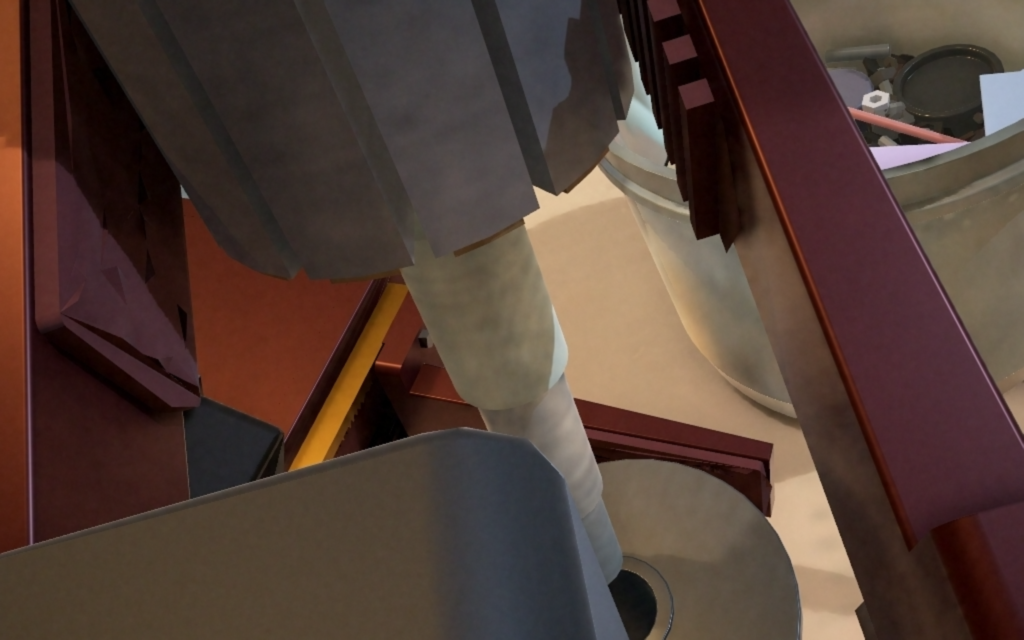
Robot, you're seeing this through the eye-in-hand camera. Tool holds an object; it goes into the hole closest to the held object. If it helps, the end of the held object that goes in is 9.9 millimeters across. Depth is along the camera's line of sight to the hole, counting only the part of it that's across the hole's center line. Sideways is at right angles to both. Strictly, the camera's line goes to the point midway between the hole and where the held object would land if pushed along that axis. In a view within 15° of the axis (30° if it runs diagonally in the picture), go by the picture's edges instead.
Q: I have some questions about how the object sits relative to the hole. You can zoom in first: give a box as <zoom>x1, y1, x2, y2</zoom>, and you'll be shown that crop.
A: <zoom>500, 380, 760, 640</zoom>
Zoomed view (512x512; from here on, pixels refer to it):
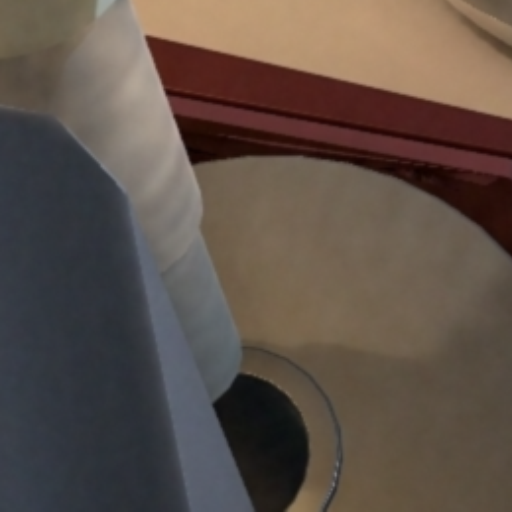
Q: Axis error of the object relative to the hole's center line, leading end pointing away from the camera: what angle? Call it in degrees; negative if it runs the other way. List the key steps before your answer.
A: If it were straight, the object would be seen about 33° from end-on
It's seen about 36° from end-on
Its tail end leans 36 - 33 = 3° farther from the camera, so its leading end points closer to the camera
Answer: -3
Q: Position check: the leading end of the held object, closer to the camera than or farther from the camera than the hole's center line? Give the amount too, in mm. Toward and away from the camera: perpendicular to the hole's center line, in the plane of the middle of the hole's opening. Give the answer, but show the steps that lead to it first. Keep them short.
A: Leading end at (182, 366), hole at (219, 456)
Gap along the axis ≈ 2.5 mm
Pushed straight in, it lands at (191, 381)
Its miss has a component of 78.2 px farther from the camera
Scale that way ≈ 11.42 px/mm
Offset = 78.2 / 11.42 = 6.8 mm
Answer: Farther, 6.8 mm
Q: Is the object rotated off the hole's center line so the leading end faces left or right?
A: Left
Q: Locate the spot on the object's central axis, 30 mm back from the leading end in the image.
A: (81, 120)
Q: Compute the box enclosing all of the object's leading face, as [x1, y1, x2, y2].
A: [120, 312, 244, 422]
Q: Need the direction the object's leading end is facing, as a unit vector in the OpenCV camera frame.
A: [0.28, 0.72, 0.64]
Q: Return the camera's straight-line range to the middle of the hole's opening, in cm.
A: 15.7 cm
